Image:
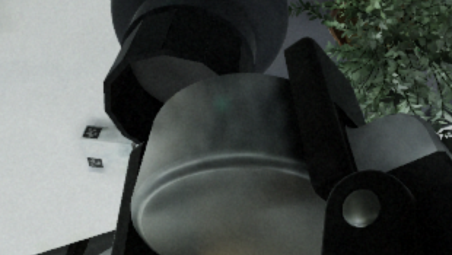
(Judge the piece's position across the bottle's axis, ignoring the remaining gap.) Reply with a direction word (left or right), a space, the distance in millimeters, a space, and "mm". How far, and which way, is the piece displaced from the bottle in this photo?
right 21.6 mm
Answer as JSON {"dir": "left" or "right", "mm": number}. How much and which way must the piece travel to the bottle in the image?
{"dir": "left", "mm": 21.6}
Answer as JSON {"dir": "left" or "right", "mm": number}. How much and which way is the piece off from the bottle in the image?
{"dir": "right", "mm": 21.6}
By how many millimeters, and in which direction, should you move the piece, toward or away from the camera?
6.7 mm away from the camera
